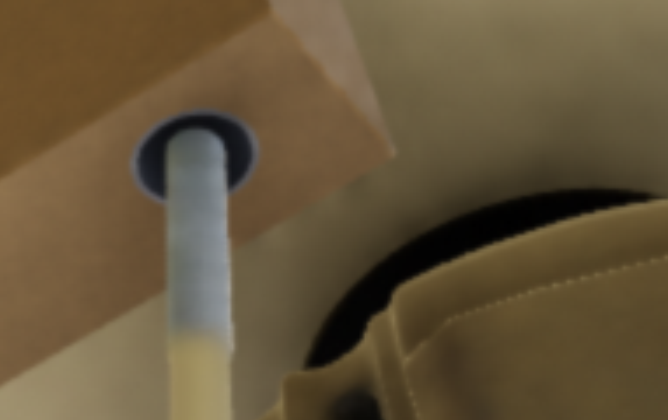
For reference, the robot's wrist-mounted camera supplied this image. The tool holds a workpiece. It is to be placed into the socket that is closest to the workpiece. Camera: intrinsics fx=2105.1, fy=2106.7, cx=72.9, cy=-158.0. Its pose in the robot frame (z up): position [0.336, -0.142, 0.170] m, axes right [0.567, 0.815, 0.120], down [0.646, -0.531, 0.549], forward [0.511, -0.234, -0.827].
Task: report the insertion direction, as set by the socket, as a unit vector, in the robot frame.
[0.00, 0.00, -1.00]
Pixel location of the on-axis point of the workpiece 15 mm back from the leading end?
(197, 268)
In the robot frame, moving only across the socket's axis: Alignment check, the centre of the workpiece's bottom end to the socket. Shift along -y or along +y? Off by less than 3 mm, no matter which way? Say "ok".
ok
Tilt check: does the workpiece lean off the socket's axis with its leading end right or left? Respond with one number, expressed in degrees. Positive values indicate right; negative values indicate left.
8
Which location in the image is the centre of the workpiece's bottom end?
(195, 146)
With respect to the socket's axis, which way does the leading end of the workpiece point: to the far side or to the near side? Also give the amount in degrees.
6° to the far side
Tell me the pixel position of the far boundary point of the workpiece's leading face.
(200, 169)
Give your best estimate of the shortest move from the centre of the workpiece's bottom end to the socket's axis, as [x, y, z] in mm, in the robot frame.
[1.9, -1.0, 0.0]
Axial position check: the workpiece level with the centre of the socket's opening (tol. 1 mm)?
Yes
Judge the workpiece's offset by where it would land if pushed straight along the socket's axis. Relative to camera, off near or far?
Near
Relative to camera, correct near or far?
Far
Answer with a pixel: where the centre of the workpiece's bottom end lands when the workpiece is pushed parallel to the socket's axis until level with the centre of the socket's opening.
(193, 140)
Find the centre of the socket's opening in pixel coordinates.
(195, 159)
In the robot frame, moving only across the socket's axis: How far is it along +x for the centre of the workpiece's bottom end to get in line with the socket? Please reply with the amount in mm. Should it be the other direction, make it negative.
2
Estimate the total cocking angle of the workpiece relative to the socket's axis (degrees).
10
